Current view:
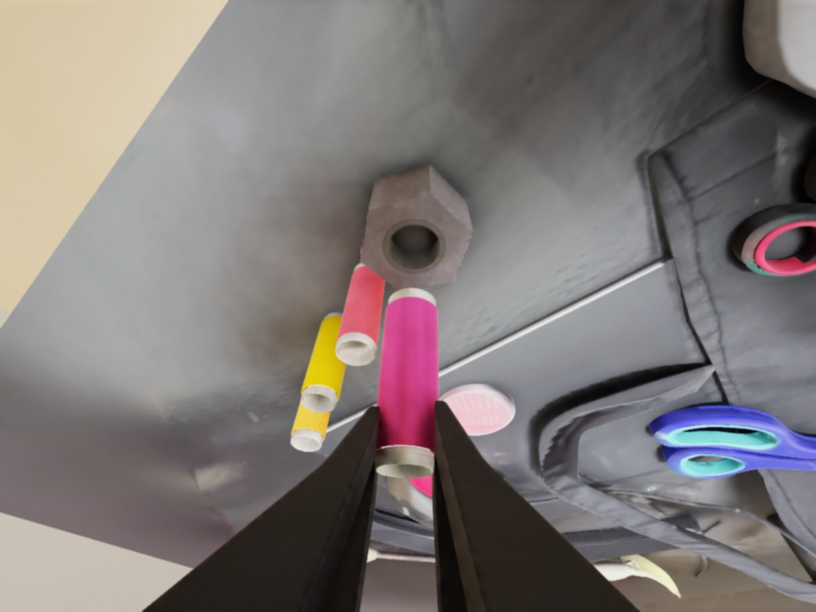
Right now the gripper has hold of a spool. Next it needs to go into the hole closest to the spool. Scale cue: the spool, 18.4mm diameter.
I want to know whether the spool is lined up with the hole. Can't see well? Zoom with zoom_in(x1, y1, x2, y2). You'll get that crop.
zoom_in(270, 120, 690, 540)
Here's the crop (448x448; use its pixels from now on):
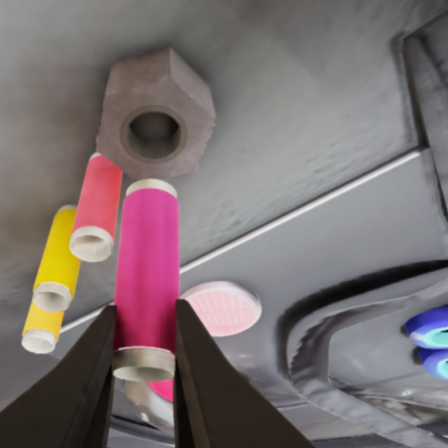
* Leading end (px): (151, 193)
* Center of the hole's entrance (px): (153, 136)
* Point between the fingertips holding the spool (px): (145, 319)
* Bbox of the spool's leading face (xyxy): [126, 177, 176, 208]
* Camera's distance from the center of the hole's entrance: 15.8 cm
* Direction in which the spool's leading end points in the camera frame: [0.04, -0.80, 0.60]
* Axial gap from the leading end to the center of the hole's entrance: 30 mm
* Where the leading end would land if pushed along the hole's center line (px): (152, 145)
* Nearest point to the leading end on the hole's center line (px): (152, 183)
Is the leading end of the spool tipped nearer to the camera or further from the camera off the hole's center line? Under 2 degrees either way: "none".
Nearer
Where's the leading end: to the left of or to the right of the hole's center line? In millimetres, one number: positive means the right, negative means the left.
0
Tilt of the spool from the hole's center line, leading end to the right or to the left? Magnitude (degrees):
Right, 1 degree
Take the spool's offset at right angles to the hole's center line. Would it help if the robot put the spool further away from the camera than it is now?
No
